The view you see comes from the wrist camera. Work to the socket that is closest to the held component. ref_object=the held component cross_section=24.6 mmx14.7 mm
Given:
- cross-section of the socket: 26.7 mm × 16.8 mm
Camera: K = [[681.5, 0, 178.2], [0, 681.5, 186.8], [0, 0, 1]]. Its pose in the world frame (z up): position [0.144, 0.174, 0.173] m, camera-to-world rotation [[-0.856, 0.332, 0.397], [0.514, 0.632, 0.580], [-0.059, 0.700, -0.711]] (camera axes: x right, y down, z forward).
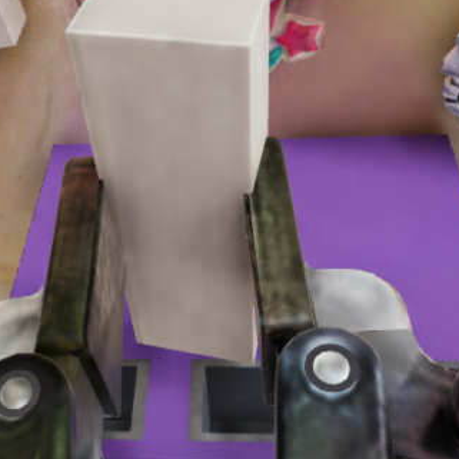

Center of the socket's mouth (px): [259, 399]
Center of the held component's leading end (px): [201, 323]
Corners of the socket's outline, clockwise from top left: [203, 366], [315, 367], [321, 434], [201, 432]
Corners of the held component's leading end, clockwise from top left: [155, 286], [265, 304], [253, 365], [136, 343]
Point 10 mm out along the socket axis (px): [259, 376]
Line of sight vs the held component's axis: 33°
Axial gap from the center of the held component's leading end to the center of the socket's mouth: 26 mm
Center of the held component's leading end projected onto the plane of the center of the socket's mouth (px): [208, 387]
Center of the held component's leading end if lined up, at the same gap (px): [259, 335]
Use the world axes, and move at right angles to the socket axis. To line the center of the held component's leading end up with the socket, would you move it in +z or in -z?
+z
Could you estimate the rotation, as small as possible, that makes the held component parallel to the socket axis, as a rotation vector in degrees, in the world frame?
[1, 0, 0]
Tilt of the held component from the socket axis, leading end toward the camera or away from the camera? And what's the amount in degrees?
Away, 1°
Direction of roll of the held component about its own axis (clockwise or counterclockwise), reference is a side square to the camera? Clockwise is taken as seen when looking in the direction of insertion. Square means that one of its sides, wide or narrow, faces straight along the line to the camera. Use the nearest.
Clockwise
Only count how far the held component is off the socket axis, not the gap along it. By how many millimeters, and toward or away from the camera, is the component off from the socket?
3 mm away from the camera.
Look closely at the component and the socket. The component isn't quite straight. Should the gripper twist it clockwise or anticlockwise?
anticlockwise
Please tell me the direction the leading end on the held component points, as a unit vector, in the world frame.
[0.44, 0.90, -0.02]
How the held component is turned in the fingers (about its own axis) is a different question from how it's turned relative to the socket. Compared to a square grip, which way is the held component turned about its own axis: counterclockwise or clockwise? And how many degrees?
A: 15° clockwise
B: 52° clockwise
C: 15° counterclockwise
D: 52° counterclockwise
A
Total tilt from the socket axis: 1°
